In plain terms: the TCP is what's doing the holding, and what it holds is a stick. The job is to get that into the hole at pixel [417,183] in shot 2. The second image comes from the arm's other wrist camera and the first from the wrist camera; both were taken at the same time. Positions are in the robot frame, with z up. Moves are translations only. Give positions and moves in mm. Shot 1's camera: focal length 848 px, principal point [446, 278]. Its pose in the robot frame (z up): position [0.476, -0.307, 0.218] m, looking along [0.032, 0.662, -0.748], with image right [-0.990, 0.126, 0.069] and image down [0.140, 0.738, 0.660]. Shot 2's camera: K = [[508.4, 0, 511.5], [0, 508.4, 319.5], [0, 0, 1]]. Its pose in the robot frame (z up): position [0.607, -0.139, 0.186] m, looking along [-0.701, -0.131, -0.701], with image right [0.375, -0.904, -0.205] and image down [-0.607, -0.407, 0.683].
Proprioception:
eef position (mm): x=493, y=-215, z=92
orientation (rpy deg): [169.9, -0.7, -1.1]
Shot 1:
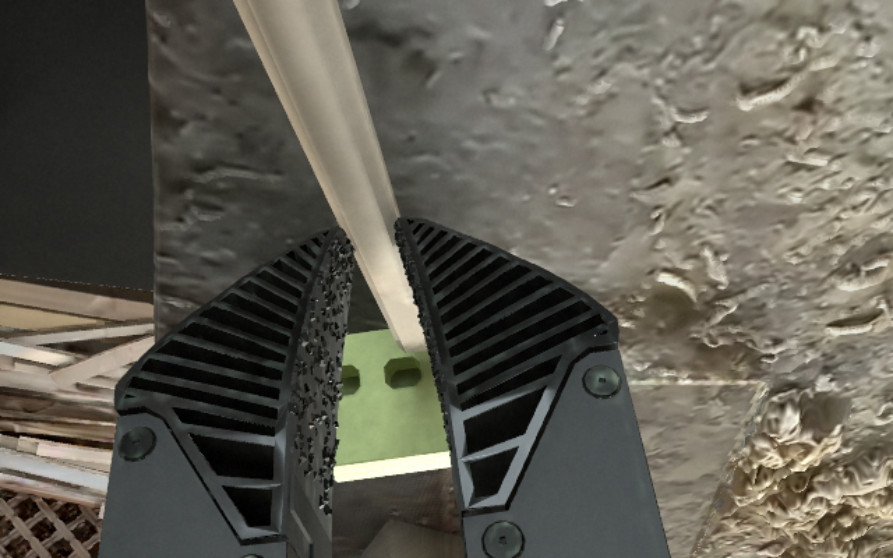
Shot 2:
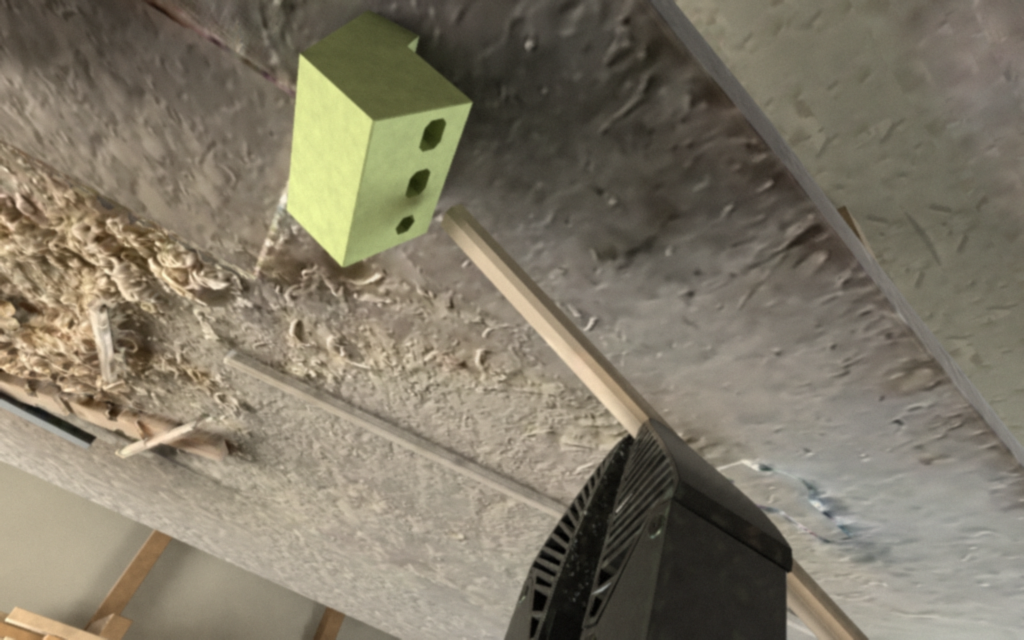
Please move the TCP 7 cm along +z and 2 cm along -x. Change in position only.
x=-20, y=0, z=70
